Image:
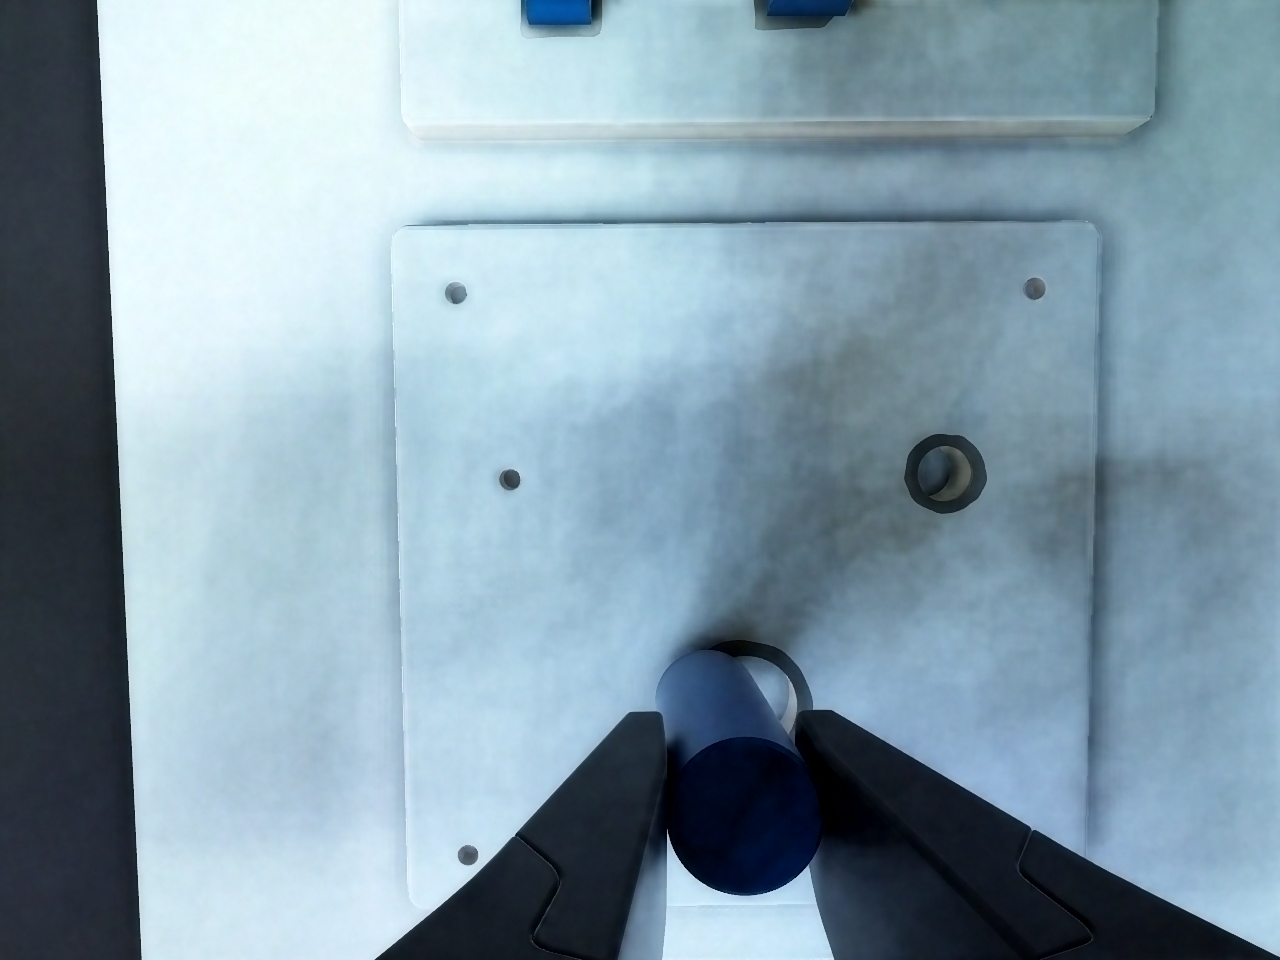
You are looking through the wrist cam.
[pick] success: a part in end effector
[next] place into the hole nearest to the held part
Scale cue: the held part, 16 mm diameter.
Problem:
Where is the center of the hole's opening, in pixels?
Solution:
(744, 708)
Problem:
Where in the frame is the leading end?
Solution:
(706, 700)
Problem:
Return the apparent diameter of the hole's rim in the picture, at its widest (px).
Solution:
107 px
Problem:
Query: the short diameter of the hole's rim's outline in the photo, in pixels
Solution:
103 px
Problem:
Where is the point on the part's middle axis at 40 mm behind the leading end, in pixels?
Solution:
(735, 787)
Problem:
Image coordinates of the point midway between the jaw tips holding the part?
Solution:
(715, 753)
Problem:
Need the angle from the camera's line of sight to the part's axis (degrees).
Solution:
14 degrees
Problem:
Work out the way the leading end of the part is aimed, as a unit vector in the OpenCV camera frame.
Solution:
[-0.01, 0.01, 1.00]
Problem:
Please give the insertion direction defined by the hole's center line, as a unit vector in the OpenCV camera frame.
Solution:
[-0.01, -0.06, 1.00]
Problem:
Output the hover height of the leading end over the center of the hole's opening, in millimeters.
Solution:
4.0 mm
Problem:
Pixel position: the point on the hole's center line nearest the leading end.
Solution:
(748, 716)
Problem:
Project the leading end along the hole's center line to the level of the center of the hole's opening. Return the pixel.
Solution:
(704, 692)
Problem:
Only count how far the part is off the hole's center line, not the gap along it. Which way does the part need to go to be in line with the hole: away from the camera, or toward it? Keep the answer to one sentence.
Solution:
It needs to go away from the camera.
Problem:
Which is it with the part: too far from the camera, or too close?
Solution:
Too close to the camera, 4.5 mm.
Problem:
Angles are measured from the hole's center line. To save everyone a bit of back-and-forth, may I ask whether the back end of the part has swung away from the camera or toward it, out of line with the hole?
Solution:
Toward
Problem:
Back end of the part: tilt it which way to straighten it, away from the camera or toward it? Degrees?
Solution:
Away from the camera, 4°
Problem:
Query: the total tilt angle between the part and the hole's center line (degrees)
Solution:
4 degrees
